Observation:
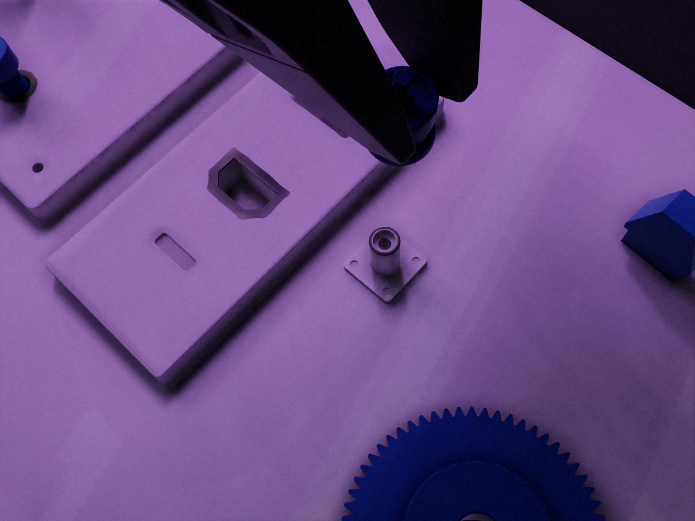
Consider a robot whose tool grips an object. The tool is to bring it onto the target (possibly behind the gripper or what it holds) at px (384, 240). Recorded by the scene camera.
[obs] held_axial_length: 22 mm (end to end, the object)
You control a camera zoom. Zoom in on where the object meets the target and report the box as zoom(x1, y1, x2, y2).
zoom(240, 0, 550, 310)
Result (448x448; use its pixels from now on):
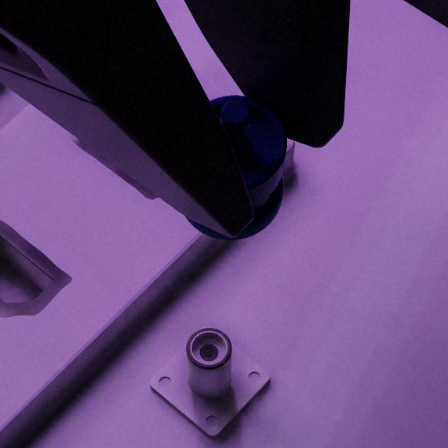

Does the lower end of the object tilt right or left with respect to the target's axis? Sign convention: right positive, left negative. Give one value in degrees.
-1

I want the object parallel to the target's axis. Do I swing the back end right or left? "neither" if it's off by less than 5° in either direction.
neither
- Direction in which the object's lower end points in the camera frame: [0.04, 0.28, 0.96]

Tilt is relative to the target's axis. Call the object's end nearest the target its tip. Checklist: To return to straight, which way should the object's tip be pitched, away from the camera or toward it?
The tip should be pitched 7° toward the camera.

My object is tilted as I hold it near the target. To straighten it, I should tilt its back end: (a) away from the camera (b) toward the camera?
a
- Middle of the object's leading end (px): (230, 194)

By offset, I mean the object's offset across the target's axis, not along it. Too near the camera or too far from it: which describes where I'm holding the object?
Too far from it.

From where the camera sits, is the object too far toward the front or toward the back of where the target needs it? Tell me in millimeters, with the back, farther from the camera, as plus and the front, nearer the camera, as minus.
+0.6 mm
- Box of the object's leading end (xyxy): [179, 147, 282, 242]
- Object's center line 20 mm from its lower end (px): (235, 121)
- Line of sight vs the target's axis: 25°

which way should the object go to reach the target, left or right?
left

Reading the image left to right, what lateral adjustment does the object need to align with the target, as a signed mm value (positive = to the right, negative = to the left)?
-3.6 mm
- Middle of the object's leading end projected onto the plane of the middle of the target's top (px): (228, 344)
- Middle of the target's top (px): (208, 347)
